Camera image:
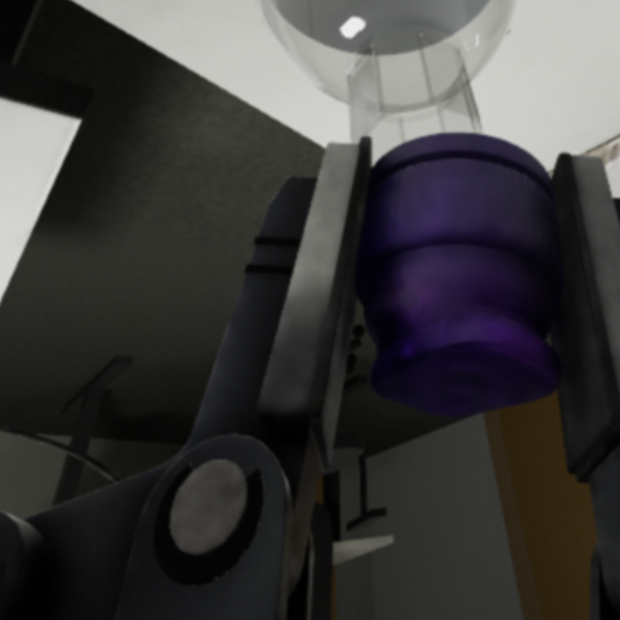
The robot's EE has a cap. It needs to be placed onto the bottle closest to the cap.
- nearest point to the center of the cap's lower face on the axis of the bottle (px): (434, 216)

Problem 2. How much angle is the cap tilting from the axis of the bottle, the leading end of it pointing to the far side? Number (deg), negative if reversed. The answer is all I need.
6

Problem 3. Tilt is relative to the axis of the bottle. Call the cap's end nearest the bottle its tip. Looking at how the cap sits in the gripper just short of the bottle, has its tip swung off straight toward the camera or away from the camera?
Its tip has swung 6° away from the camera.
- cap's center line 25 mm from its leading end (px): (458, 356)

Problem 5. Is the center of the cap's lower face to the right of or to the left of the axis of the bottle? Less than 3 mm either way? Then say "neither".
right

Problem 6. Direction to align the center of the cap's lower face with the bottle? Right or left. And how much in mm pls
left, 5 mm
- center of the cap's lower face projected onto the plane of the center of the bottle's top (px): (443, 127)
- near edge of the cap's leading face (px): (449, 130)
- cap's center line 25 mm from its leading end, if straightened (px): (495, 358)

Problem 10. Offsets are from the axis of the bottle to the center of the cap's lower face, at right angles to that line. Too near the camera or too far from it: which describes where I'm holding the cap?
Too near the camera.

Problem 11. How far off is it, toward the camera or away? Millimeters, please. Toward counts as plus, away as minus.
+5 mm
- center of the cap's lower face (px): (458, 196)
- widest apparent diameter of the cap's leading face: 187 px
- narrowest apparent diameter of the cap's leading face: 119 px

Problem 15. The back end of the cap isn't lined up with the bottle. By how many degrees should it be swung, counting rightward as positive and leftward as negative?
+11°

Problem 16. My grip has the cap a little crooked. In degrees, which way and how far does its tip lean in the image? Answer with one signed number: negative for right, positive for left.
-11°
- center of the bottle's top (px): (421, 146)
